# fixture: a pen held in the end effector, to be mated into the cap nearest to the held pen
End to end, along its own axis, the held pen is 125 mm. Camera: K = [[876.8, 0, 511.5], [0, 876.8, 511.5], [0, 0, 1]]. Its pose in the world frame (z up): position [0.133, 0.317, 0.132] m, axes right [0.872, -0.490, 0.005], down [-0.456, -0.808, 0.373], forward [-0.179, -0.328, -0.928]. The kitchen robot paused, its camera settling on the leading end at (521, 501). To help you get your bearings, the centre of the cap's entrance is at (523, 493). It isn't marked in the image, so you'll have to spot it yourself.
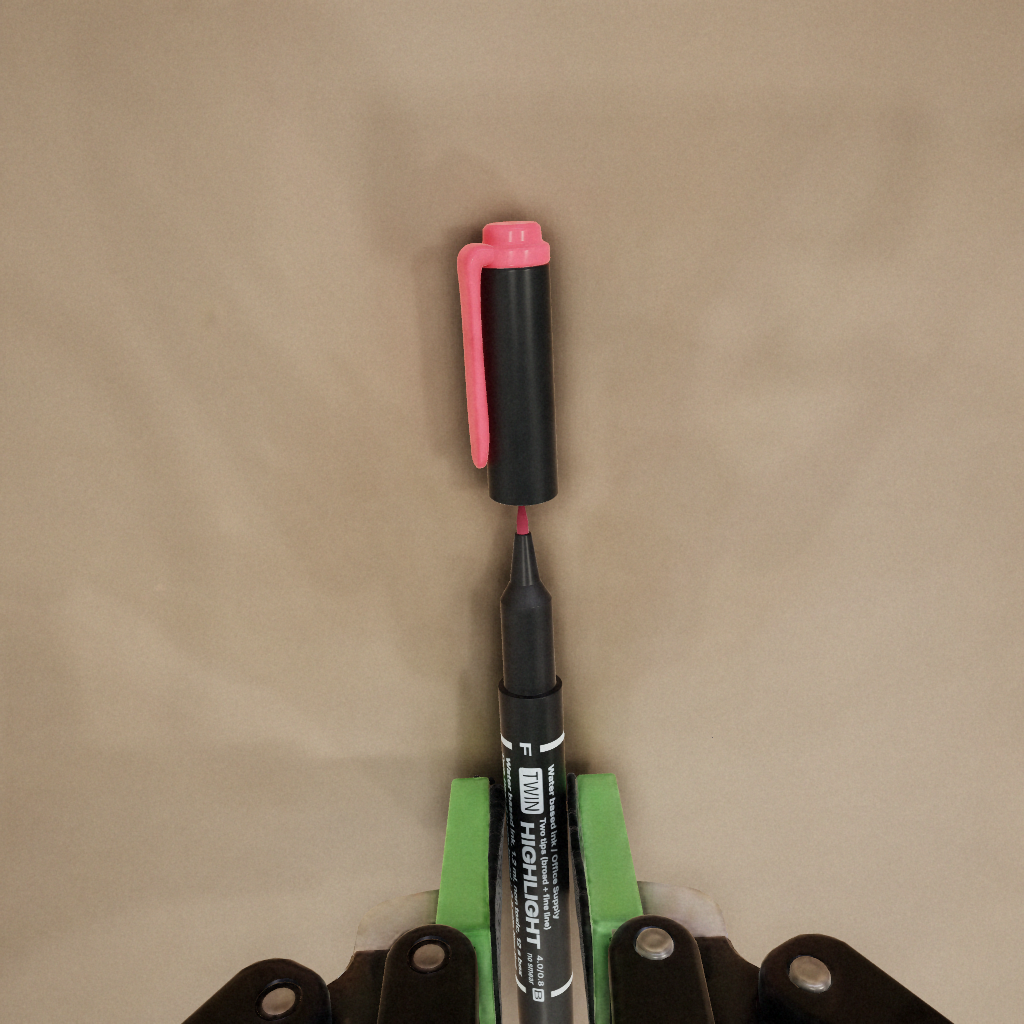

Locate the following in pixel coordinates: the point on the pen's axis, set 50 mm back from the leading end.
(534, 779)
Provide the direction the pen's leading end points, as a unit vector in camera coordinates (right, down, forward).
[-0.05, -0.96, -0.28]
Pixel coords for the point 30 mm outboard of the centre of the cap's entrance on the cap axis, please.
(531, 661)
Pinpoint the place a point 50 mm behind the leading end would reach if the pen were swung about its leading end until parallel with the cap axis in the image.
(533, 762)
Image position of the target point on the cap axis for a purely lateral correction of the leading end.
(524, 507)
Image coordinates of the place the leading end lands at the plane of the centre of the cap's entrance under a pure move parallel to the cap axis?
(520, 487)
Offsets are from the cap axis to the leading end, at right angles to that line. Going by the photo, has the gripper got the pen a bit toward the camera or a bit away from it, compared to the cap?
A bit away from the camera, 2.6 mm.
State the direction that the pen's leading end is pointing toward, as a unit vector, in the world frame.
[0.44, 0.89, -0.10]
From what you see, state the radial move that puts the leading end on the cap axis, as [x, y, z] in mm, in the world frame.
[0.4, -0.2, 2.6]
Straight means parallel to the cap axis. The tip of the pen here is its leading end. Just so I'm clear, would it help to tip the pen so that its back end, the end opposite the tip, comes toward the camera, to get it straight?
No
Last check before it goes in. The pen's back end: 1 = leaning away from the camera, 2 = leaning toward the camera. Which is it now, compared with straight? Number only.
2
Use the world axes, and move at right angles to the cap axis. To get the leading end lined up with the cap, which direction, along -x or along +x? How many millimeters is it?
+x, 0.4 mm
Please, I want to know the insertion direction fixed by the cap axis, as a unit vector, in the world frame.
[0.45, 0.89, 0.00]
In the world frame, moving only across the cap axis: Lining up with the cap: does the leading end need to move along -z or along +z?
+z
